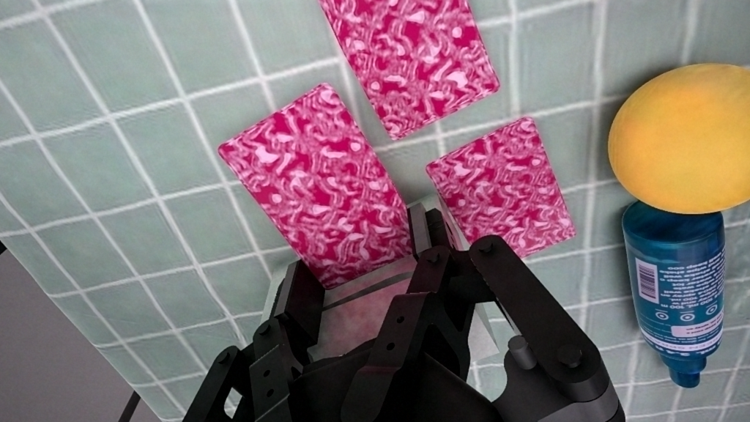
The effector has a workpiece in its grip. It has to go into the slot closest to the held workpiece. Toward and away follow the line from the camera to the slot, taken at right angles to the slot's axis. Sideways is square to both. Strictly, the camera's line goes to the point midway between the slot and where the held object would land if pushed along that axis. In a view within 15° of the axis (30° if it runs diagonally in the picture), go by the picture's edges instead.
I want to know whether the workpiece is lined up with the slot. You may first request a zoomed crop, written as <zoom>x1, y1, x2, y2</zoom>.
<zoom>190, 20, 520, 350</zoom>
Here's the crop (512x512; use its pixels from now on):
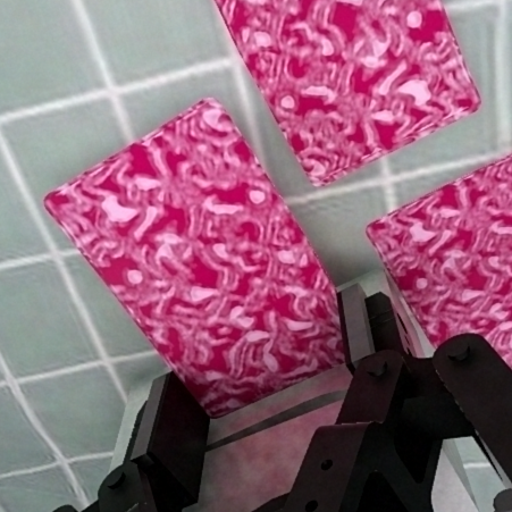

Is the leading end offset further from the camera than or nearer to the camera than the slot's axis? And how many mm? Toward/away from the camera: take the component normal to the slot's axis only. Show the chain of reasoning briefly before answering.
Leading end at (290,387), slot at (258,425)
Gap along the axis ≈ 0.3 mm
Pushed straight in, it lands at (290,388)
Its miss has a component of 10.1 px further from the camera
Scale that way ≈ 1.96 px/mm
Offset = 10.1 / 1.96 = 5.2 mm
So: 5.2 mm further

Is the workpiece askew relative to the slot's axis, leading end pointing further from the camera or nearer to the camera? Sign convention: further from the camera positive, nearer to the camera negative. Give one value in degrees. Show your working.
Leading end at (290,387)
50 mm back along its center line: (203,261)
If it were straight, that would be at (203,266)
The difference has a component of 4.2 px further from the camera
At about 1.42 px/mm, that's 4.2 / 1.42 = 3.0 mm
Its rear end leans asin(3.0 / 50) = 3° that way, so its leading end points nearer to the camera
So: -3

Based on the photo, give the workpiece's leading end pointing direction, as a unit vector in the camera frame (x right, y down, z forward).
[0.48, 0.76, 0.43]

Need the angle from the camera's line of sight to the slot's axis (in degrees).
53
